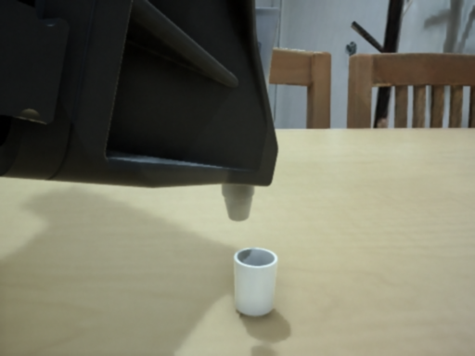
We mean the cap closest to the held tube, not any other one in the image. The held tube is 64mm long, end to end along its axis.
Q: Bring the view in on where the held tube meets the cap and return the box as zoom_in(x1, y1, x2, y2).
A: zoom_in(170, 160, 300, 290)
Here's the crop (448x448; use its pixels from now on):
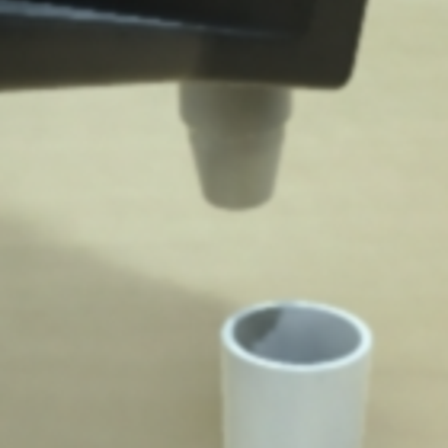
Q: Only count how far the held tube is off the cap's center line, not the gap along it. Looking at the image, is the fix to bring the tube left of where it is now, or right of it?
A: The fix is to bring it right.
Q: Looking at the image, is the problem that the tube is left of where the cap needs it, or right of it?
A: It's left of it.
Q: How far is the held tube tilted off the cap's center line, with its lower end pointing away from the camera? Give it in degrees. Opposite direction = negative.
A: 8
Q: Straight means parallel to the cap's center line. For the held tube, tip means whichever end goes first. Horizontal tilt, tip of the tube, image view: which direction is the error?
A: Right
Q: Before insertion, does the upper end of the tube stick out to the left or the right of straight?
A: left
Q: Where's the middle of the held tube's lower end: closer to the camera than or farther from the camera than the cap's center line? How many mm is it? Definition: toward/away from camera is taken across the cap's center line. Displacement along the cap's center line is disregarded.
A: 2.8 mm closer
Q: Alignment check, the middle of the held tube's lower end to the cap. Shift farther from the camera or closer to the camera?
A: Farther
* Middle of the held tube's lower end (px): [238, 197]
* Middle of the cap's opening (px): [297, 334]
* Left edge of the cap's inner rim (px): [232, 331]
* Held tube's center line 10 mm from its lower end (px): [236, 102]
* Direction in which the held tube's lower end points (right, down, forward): [0.02, 0.91, 0.41]
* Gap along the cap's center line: 15.5 mm
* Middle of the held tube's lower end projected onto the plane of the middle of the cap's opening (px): [232, 344]
